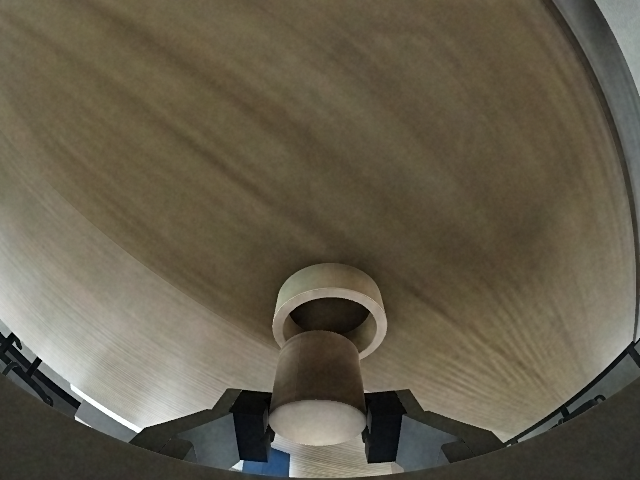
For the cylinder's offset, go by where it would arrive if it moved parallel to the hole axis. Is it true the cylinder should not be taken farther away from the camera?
Yes

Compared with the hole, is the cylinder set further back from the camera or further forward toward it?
Further back

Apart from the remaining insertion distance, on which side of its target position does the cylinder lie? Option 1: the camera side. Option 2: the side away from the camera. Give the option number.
2

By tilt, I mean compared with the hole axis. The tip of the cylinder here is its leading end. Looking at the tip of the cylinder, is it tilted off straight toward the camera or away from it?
Away

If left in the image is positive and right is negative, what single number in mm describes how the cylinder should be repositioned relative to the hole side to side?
-4 mm
